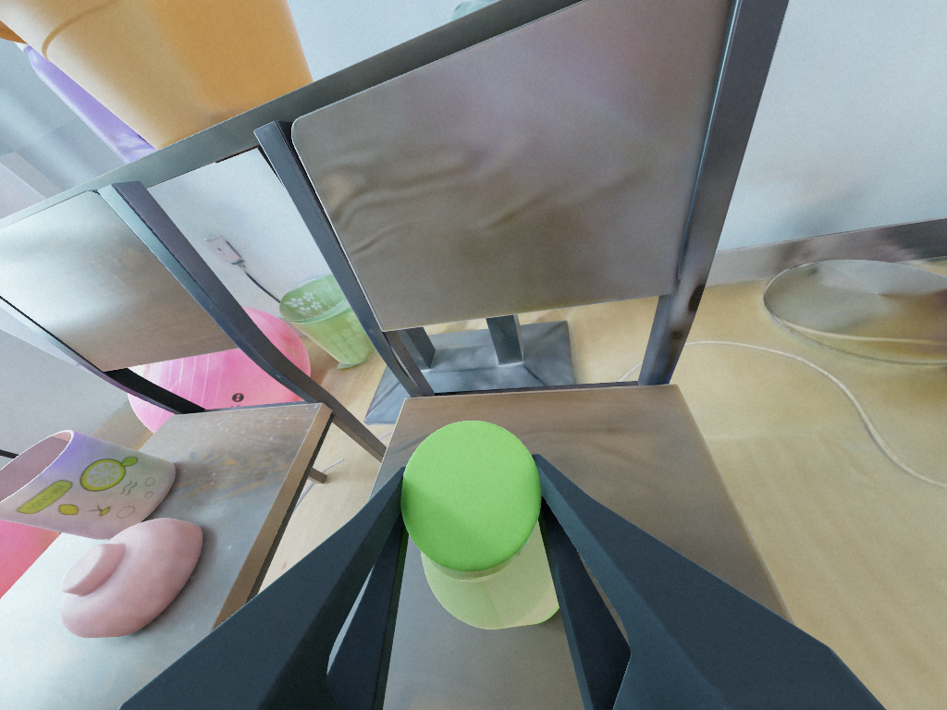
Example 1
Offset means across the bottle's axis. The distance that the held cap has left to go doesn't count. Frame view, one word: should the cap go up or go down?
down
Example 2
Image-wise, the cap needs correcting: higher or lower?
Lower
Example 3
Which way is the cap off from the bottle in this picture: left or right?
right
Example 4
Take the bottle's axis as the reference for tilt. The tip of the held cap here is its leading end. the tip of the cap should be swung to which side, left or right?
right
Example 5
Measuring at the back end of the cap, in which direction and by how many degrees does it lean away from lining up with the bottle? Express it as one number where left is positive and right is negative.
-12.2°
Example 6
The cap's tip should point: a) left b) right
b
